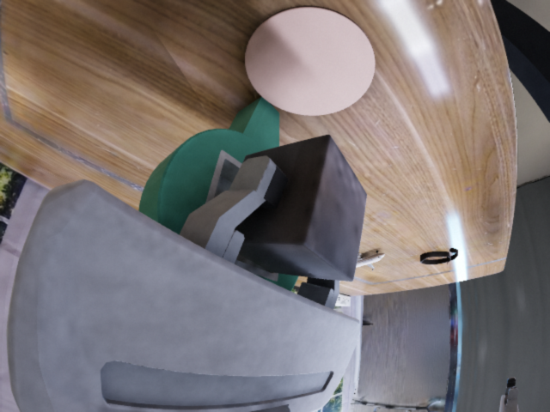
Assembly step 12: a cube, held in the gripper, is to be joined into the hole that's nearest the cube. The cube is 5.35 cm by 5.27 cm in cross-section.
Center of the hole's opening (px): (249, 217)
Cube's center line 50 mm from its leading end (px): (335, 213)
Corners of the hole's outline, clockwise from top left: (224, 158), (282, 198), (274, 273), (202, 246)
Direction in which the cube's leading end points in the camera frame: [-0.77, 0.06, 0.64]
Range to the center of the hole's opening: 15.7 cm
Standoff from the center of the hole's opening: 8 mm
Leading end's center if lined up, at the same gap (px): (259, 215)
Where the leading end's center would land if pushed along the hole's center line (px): (249, 219)
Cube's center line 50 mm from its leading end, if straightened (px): (332, 194)

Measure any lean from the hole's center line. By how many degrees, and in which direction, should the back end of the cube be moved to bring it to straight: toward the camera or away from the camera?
2°, away from the camera

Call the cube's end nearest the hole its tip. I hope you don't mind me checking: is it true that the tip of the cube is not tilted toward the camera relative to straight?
Yes

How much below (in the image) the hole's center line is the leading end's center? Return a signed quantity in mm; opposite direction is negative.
1

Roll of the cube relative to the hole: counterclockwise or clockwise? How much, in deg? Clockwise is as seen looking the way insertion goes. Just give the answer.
Clockwise, 4°

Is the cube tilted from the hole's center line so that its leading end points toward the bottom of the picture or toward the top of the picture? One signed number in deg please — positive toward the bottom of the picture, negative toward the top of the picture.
-10

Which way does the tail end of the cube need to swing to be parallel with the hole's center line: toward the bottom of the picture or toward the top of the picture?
Up

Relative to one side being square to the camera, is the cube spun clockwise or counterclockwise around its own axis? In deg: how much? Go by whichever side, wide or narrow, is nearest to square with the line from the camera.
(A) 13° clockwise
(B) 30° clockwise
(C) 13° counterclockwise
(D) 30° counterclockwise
B

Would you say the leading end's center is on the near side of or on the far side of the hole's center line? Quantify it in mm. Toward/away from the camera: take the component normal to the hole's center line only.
Near side, 1 mm

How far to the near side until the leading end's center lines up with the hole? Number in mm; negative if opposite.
-1
